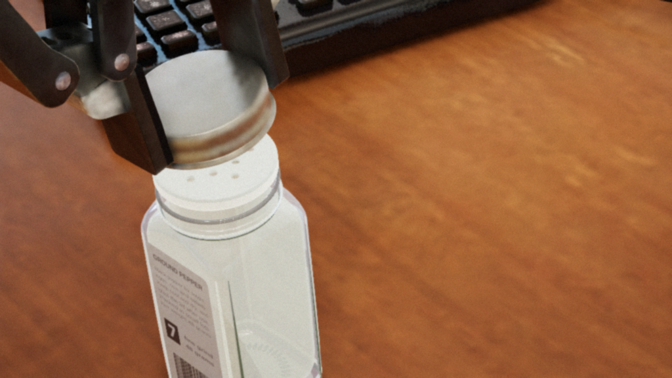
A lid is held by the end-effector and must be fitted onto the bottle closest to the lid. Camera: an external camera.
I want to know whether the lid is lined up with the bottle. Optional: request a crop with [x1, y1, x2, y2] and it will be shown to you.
[100, 30, 340, 270]
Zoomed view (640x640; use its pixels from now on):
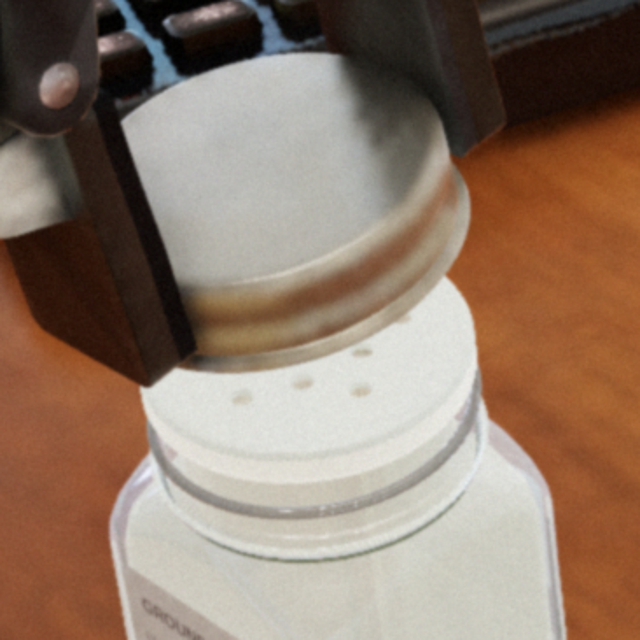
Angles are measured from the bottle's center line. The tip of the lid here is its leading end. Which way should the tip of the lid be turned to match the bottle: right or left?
Left
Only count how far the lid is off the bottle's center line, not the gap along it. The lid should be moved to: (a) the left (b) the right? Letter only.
b
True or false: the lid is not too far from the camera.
True
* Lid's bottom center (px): [279, 246]
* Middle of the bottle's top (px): [305, 340]
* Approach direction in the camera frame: [0.06, 0.76, 0.65]
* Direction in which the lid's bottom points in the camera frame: [0.18, 0.74, 0.65]
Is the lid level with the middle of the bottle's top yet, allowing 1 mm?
No
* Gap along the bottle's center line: 15.5 mm
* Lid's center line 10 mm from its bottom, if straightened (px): [269, 177]
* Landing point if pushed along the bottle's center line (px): [295, 350]
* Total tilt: 7°
